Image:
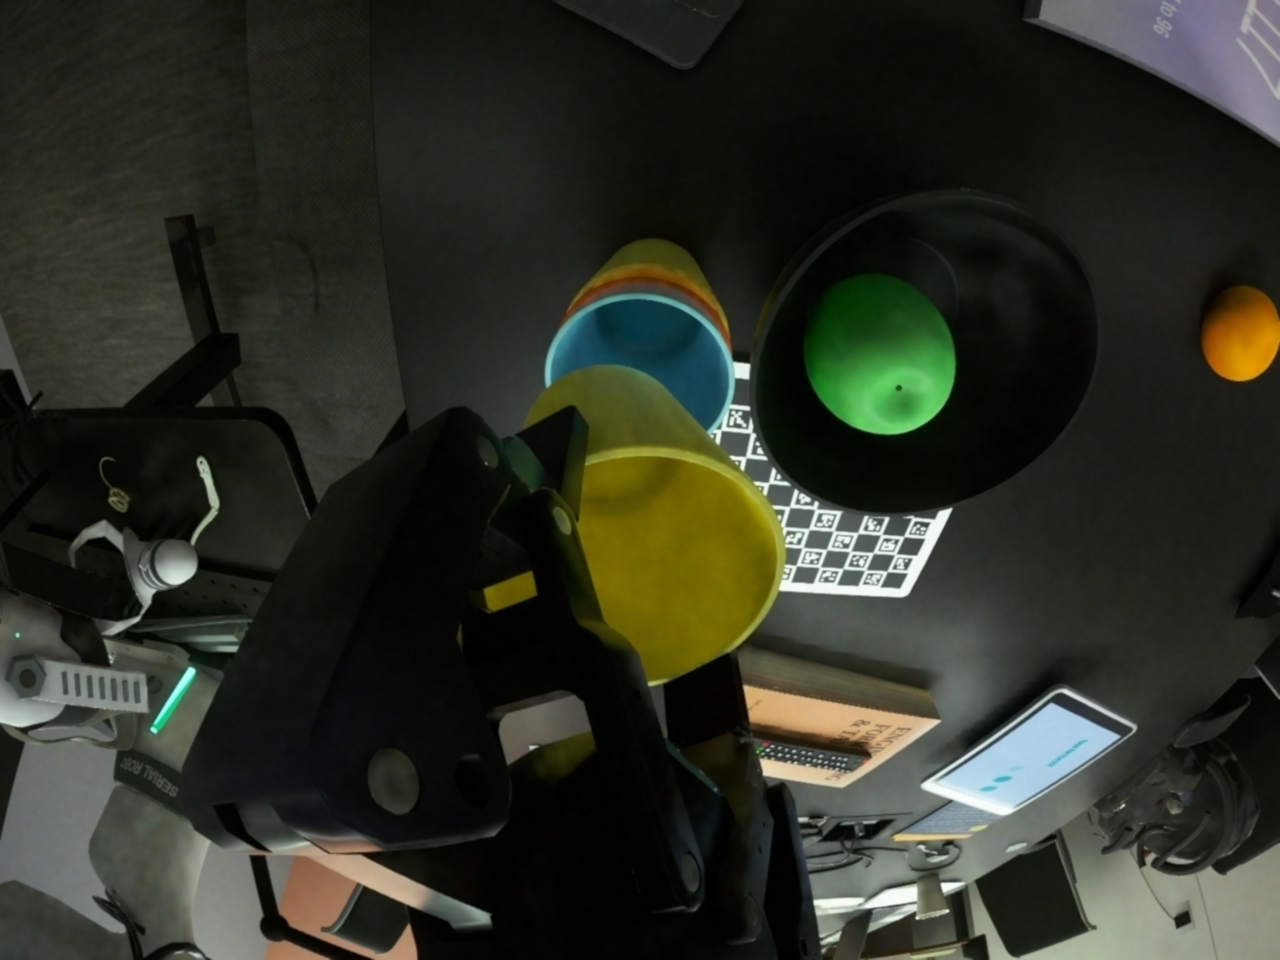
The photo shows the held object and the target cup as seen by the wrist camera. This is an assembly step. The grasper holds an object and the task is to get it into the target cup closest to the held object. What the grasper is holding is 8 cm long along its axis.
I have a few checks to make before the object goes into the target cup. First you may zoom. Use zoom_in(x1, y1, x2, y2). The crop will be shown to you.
zoom_in(350, 170, 940, 760)
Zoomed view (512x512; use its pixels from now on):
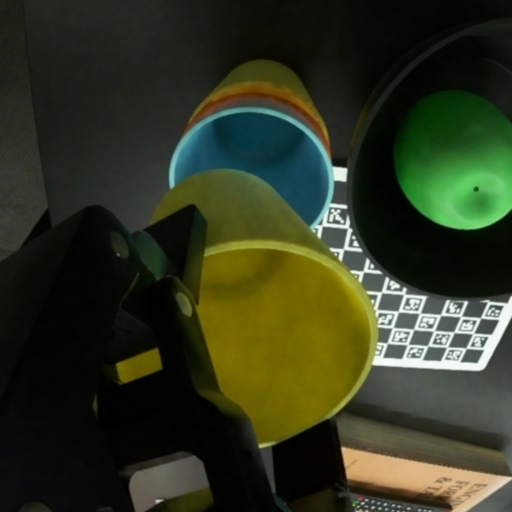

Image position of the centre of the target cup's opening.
(250, 185)

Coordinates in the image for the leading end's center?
(220, 233)

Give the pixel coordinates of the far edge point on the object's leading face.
(213, 292)

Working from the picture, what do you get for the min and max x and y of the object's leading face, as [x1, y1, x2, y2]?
[150, 168, 288, 292]

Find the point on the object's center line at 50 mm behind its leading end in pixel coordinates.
(234, 302)

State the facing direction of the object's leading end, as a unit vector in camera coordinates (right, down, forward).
[-0.14, -0.51, 0.85]

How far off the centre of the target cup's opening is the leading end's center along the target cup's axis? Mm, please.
38.1 mm

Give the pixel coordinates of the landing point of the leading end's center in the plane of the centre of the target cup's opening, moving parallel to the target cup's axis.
(229, 188)

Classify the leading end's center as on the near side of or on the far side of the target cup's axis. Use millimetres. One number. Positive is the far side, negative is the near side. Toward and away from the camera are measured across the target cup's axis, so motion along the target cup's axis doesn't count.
+3.7

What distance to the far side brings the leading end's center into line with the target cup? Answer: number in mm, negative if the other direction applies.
-3.7

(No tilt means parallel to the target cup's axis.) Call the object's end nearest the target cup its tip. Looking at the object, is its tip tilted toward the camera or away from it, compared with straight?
away

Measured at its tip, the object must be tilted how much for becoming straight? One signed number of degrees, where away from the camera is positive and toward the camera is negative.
-9°

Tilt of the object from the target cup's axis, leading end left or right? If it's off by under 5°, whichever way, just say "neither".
Left

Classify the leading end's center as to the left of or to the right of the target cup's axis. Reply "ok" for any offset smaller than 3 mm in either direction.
Left
